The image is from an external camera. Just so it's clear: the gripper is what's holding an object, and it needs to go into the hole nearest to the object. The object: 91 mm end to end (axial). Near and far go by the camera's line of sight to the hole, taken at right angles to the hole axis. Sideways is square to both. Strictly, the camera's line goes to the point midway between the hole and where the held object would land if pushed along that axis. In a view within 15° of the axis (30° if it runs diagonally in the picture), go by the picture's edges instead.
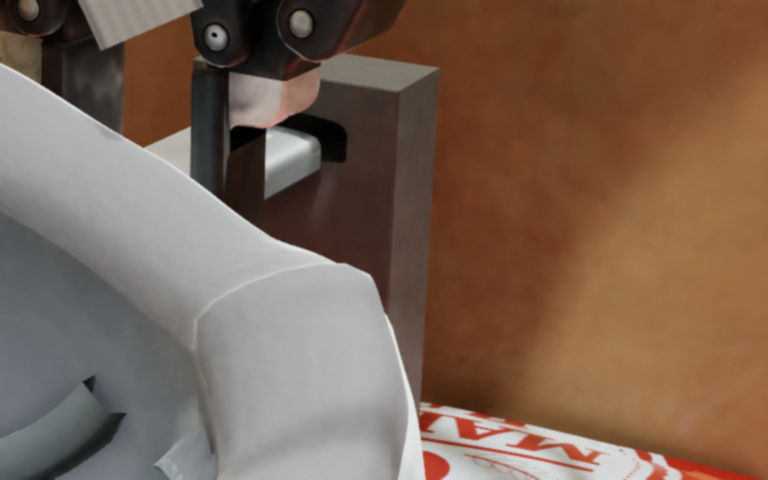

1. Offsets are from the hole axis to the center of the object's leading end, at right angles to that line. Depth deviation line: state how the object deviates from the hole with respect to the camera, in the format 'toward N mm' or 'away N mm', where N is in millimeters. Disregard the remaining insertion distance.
away 5.4 mm
